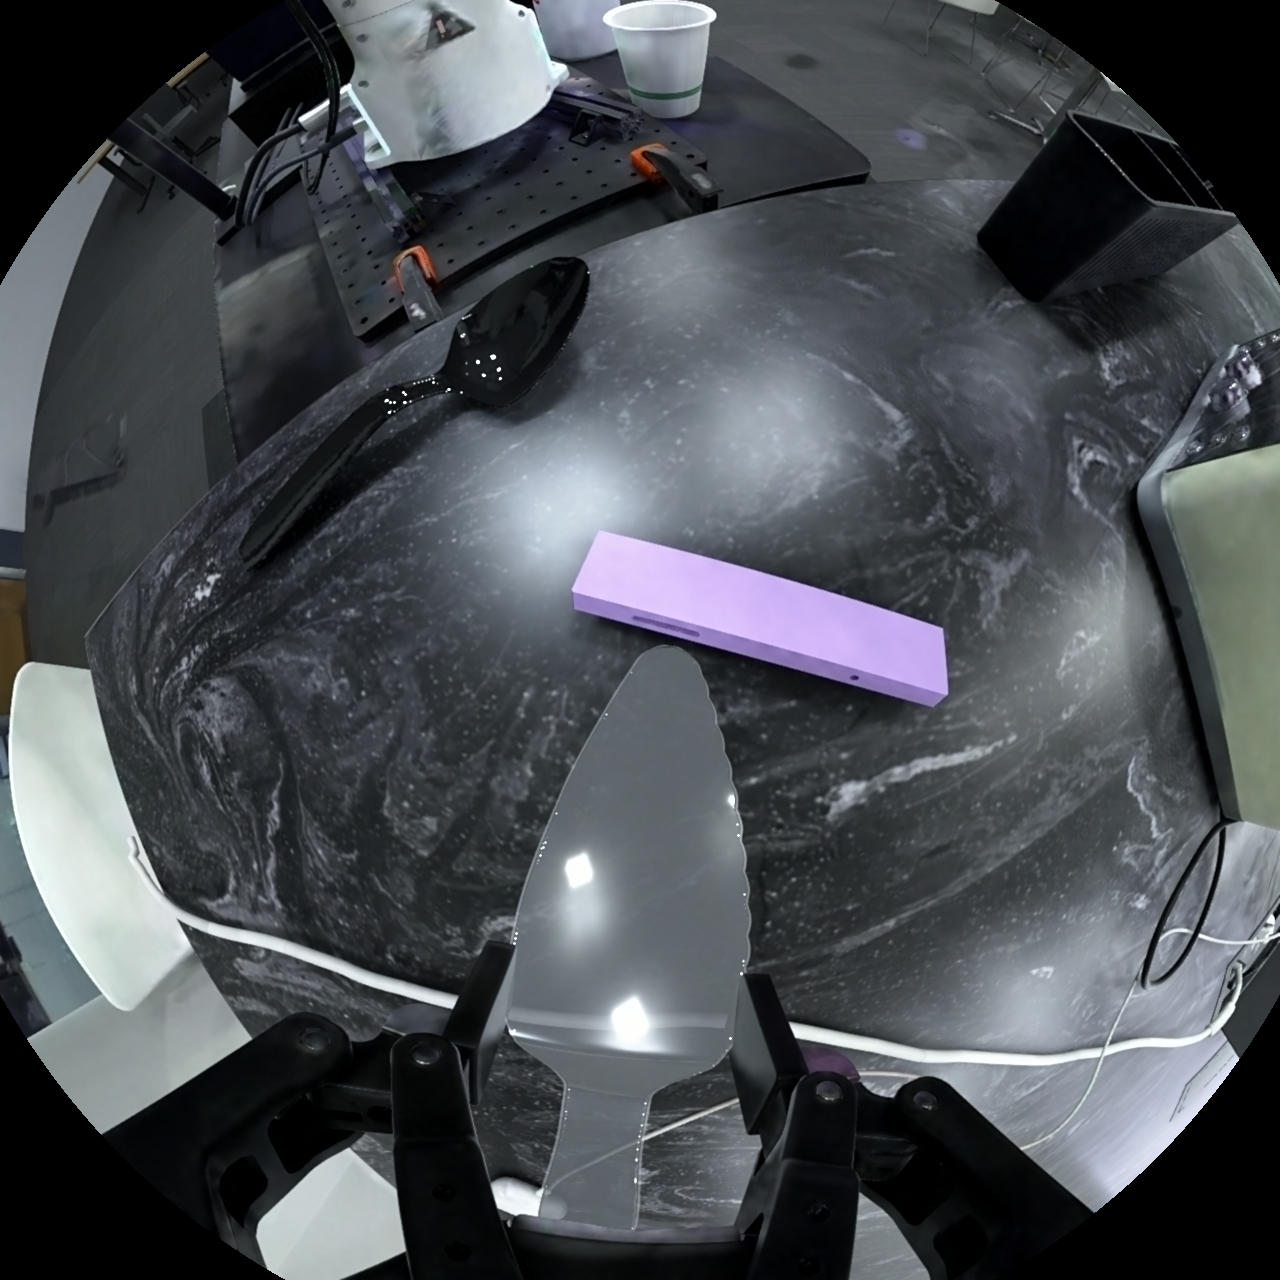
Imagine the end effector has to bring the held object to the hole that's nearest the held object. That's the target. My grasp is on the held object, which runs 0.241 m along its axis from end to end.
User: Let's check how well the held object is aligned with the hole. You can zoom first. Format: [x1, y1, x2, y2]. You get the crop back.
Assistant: [520, 560, 840, 880]
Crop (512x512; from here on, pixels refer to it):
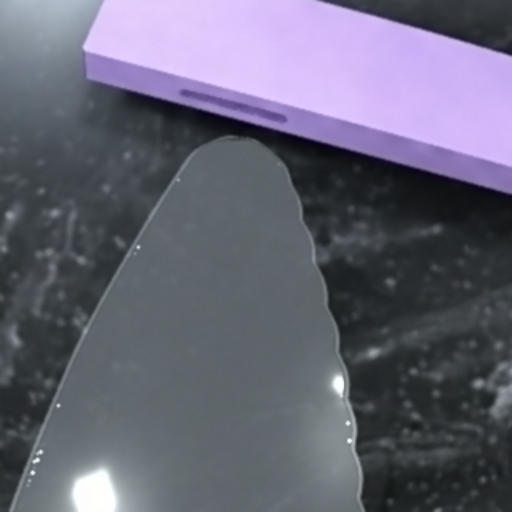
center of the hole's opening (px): (232, 105)
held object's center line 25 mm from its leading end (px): (227, 248)
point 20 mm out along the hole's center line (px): (208, 185)
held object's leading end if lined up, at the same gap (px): (222, 139)
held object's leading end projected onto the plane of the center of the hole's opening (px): (251, 101)

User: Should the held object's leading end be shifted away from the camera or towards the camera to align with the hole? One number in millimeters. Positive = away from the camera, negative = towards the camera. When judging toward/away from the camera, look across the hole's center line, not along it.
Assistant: 3.5

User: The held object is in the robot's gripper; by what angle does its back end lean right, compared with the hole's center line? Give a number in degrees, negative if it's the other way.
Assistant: 8
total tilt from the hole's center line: 8°
